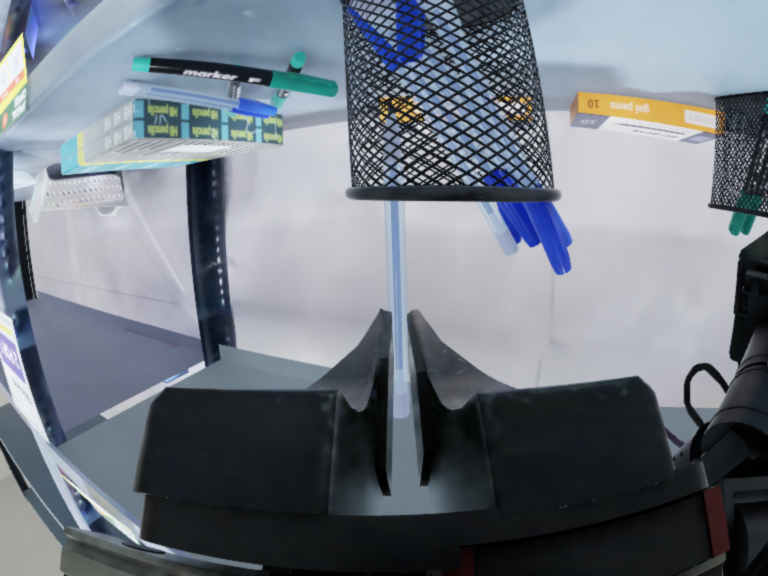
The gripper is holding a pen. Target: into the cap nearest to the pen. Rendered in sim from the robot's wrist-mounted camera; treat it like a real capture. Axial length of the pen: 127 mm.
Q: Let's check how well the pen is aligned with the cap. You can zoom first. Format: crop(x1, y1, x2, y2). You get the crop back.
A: crop(340, 20, 450, 130)
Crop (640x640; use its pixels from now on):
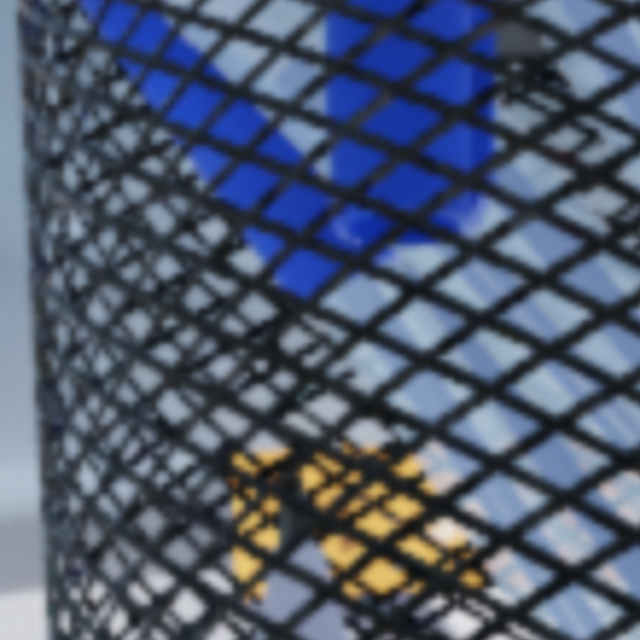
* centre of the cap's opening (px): x=404, y=229
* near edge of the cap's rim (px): x=404, y=211
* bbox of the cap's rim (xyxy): [346, 211, 461, 245]
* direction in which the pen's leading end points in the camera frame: [-0.04, -0.98, -0.21]
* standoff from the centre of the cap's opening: 0.016 m
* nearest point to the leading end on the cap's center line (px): x=411, y=461
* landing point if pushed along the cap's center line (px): x=286, y=228
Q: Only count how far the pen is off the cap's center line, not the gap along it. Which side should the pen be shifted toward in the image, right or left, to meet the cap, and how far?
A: Right, 8 mm
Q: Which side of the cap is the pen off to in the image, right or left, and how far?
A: Left, 8 mm
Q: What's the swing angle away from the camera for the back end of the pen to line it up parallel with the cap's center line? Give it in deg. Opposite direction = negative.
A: 3
